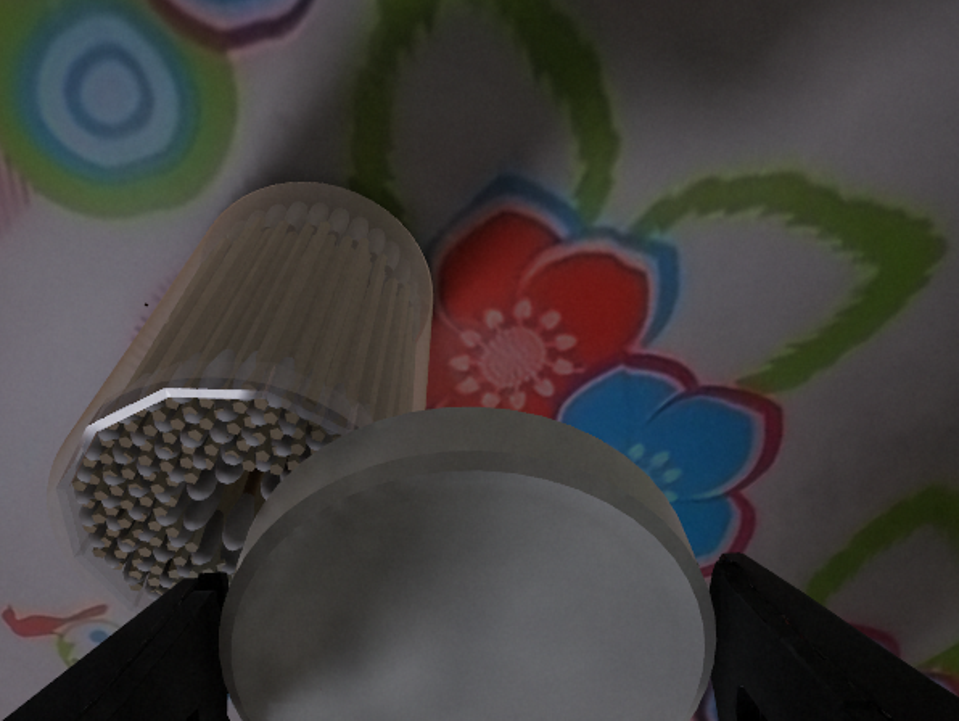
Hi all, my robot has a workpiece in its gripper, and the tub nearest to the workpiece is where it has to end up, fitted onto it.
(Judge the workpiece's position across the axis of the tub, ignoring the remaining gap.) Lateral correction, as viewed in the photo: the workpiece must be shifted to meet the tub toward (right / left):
Left

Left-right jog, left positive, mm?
32.1 mm

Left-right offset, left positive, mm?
-32.1 mm

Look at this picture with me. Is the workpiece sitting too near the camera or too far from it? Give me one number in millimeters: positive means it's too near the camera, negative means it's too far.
+12.8 mm

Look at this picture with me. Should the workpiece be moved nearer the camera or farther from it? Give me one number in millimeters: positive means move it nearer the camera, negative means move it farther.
-12.8 mm

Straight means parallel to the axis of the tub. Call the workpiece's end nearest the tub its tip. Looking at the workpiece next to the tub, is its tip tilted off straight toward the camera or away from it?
Its tip is tilted off away from the camera.
